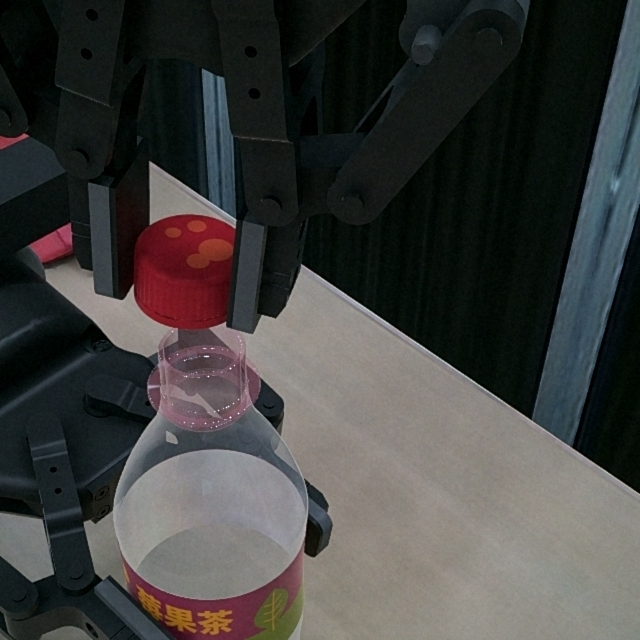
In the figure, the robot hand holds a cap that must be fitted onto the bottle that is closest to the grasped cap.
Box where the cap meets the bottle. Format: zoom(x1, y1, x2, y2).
zoom(20, 140, 270, 390)
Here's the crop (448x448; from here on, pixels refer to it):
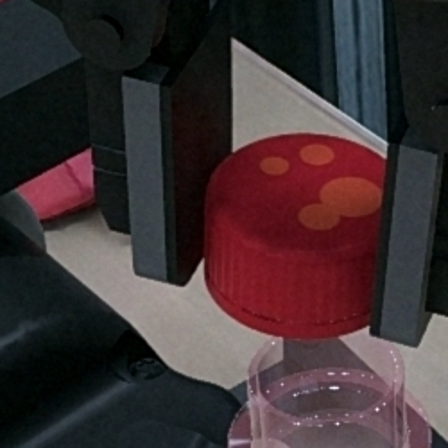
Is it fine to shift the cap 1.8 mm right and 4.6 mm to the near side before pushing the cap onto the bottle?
No. That move goes the wrong way. Tilt the cap's back end 6° left, pivoting on its leading end. Shift the cap 1.8 mm right and 4.6 mm to the far side. Then push it straight on.
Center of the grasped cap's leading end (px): (304, 272)
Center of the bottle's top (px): (325, 370)
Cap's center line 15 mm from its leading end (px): (307, 193)
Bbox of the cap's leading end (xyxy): [203, 209, 404, 341]
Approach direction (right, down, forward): [-0.01, 0.75, 0.66]
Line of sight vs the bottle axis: 47°
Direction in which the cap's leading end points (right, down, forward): [-0.11, 0.73, 0.67]
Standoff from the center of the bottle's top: 24.1 mm
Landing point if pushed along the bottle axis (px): (316, 391)
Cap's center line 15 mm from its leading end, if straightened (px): (297, 191)
